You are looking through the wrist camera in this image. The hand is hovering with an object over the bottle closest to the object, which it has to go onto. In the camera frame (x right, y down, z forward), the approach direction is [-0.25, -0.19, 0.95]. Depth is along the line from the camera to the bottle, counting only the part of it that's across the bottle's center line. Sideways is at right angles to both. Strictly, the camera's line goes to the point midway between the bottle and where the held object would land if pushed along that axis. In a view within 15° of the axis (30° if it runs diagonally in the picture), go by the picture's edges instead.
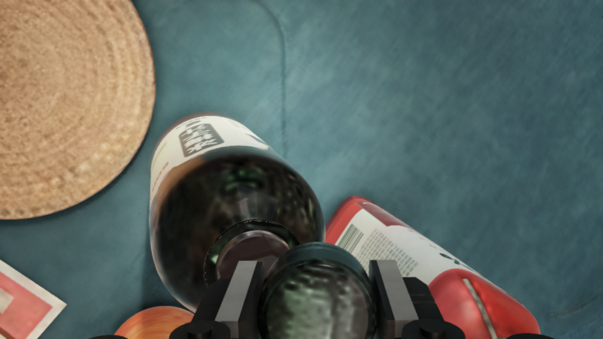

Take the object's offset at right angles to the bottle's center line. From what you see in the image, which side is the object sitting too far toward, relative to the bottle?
The right
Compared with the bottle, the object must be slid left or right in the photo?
Left
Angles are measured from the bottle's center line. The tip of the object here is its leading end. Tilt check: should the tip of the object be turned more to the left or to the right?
left
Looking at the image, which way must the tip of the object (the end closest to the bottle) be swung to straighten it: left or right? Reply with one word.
left
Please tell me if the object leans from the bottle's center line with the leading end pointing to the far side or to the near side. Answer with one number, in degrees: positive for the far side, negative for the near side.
11.9
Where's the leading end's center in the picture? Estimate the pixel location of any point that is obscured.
(316, 294)
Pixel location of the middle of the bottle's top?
(265, 290)
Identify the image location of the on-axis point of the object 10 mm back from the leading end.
(317, 307)
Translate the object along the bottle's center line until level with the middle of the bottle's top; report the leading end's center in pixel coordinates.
(306, 278)
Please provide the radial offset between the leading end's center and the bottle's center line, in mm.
12.2 mm
